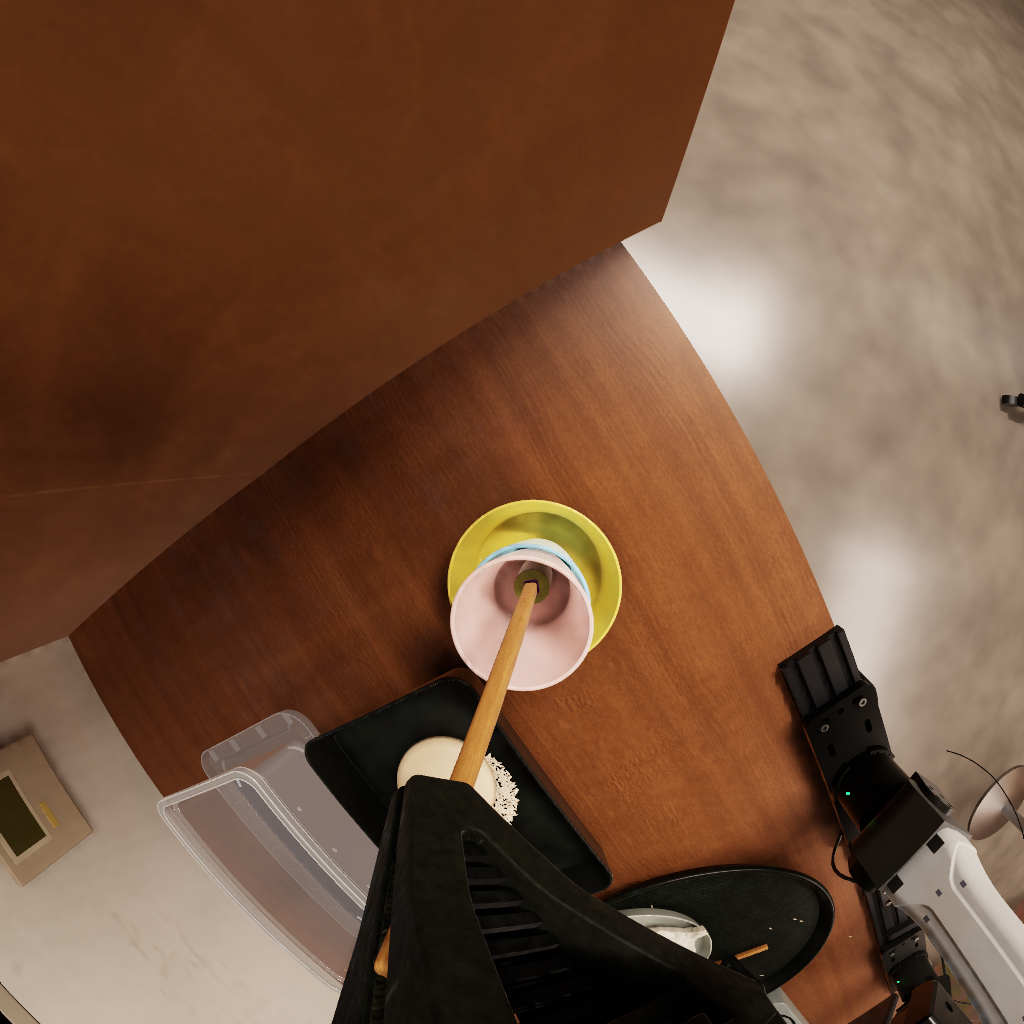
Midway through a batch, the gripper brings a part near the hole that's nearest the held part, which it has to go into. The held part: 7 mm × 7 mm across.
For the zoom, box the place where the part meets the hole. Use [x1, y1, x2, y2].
[500, 530, 600, 630]
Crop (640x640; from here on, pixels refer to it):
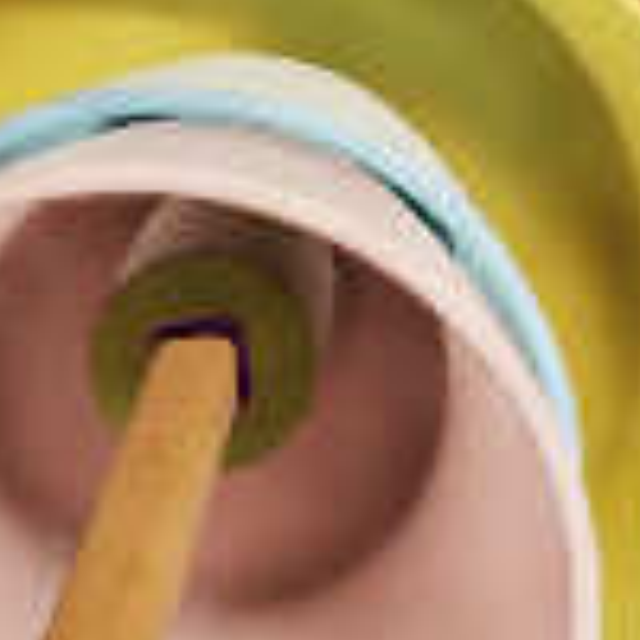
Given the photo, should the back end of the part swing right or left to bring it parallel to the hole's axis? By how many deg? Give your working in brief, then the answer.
Leading end at (197, 374)
50 mm back along its center line: (138, 545)
If it were straight, that would be at (137, 545)
The difference has a component of 1.1 px right
At about 13.53 px/mm, that's 1.1 / 13.53 = 0.1 mm
Its back end leans asin(0.1 / 50) = 0° that way
So: 0°
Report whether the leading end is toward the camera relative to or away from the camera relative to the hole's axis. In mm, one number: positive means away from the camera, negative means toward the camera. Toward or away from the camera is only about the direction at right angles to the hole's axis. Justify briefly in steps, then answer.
Leading end at (197, 374), hole at (202, 366)
Gap along the axis ≈ 20.3 mm
Pushed straight in, it lands at (216, 319)
Its miss has a component of 48.7 px toward the camera
Scale that way ≈ 10.13 px/mm
Offset = 48.7 / 10.13 = 4.8 mm
So: -4.8
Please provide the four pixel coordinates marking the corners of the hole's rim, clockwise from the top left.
(151, 328), (240, 317), (253, 404), (164, 414)
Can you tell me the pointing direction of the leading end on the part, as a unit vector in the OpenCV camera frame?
[0.12, -0.11, 0.99]
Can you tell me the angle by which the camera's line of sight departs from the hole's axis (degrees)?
15°
